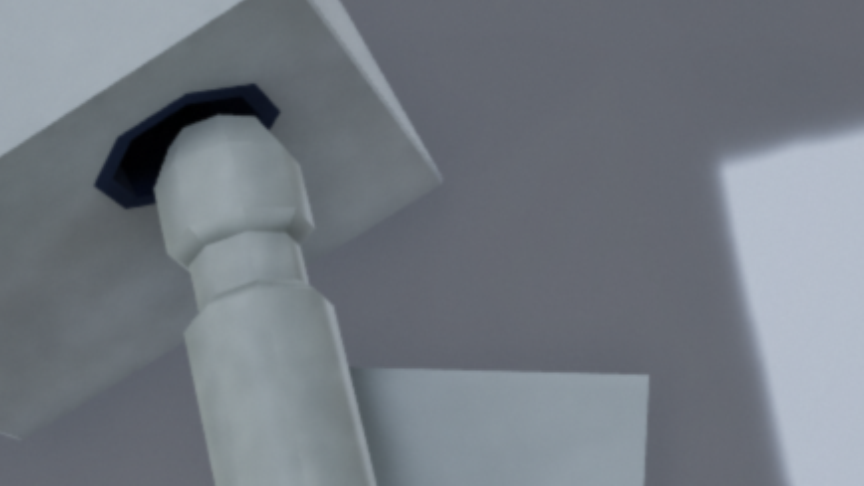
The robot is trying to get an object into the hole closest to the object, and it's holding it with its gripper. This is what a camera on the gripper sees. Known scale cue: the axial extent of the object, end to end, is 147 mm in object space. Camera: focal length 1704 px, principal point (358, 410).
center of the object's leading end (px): (218, 137)
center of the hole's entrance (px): (188, 148)
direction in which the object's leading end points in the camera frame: [-0.22, -0.92, 0.31]
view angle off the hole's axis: 63 deg
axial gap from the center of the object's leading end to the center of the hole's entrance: 1.8 mm
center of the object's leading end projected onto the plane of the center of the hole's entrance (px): (209, 121)
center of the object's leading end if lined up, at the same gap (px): (196, 164)

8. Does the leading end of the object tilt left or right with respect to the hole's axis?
right

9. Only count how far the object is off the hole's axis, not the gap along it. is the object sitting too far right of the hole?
yes

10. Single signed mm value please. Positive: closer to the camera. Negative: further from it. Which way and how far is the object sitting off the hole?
2.7

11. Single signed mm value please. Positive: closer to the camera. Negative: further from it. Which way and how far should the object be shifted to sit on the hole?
-2.7
